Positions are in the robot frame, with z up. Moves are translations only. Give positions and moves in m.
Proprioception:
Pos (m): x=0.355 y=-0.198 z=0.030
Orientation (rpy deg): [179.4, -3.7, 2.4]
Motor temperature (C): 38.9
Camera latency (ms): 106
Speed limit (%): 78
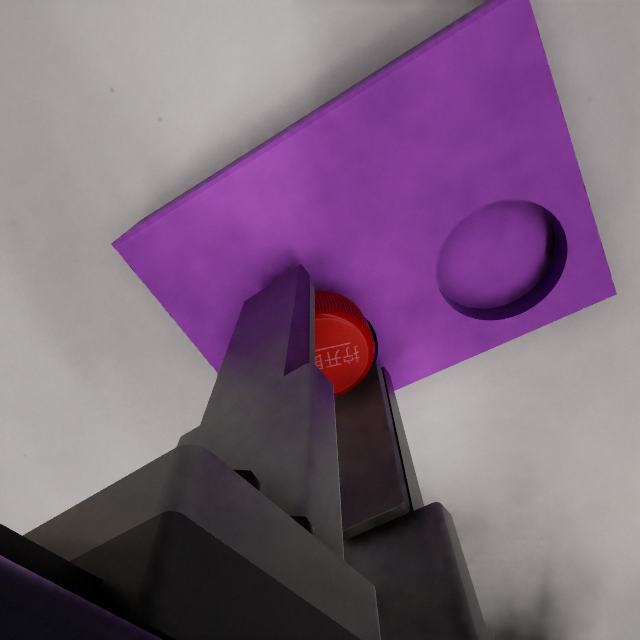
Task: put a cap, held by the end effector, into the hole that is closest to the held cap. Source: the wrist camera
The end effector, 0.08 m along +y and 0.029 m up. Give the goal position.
x=0.355 y=-0.118 z=0.059
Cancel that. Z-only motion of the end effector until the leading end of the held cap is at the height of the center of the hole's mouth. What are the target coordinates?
x=0.355 y=-0.198 z=0.028
